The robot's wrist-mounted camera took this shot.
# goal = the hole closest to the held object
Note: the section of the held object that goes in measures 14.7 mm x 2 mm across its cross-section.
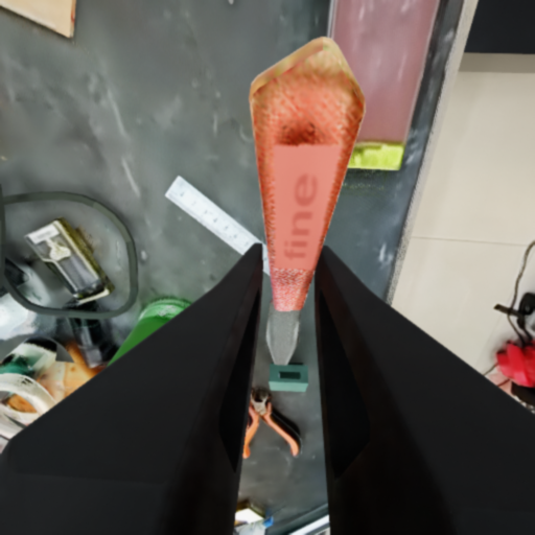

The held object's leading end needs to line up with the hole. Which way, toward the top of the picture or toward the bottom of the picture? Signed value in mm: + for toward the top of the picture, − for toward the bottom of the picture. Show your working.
Leading end at [280, 363], hole at [289, 375]
Gap along the axis ≈ 40.0 mm
Pushed straight in, it lands at [280, 376]
Its miss has a component of 0.9 px toward the bottom of the picture
Scale that way ≈ 1.28 px/mm
Offset = 0.9 / 1.28 = 0.7 mm
=> 0.7

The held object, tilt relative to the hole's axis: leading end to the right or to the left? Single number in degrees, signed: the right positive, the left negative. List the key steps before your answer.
Leading end at [280, 363]
50 mm back along its center line: [283, 339]
If it were straight, that would be at [280, 340]
The difference has a component of 2.6 px to the right
At about 1.81 px/mm, that's 2.6 / 1.81 = 1.4 mm
Its back end leans asin(1.4 / 50) = 2° that way, so its leading end points to the left
=> -2

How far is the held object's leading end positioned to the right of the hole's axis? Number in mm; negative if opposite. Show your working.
Leading end at [280, 363], hole at [289, 375]
Gap along the axis ≈ 40.0 mm
Pushed straight in, it lands at [280, 376]
Its miss has a component of 8.8 px to the left
Scale that way ≈ 1.22 px/mm
Offset = 8.8 / 1.22 = 7.2 mm
=> -7.2

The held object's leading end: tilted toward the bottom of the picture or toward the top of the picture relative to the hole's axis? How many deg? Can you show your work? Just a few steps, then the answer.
Leading end at [280, 363]
50 mm back along its center line: [283, 339]
If it were straight, that would be at [280, 340]
The difference has a component of 1.6 px toward the top of the picture
At about 1.77 px/mm, that's 1.6 / 1.77 = 0.9 mm
Its back end leans asin(0.9 / 50) = 1° that way, so its leading end points toward the bottom of the picture
=> 1° down

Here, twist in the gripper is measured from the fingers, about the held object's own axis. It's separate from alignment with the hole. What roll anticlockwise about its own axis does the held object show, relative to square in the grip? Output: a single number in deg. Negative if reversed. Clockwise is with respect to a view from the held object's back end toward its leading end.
0

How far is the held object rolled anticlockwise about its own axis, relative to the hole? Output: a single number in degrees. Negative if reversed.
0
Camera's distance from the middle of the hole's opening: 25.0 cm
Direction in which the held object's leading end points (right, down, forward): [0.01, 0.55, 0.83]
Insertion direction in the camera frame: [0.04, 0.54, 0.84]
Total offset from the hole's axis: 7.2 mm
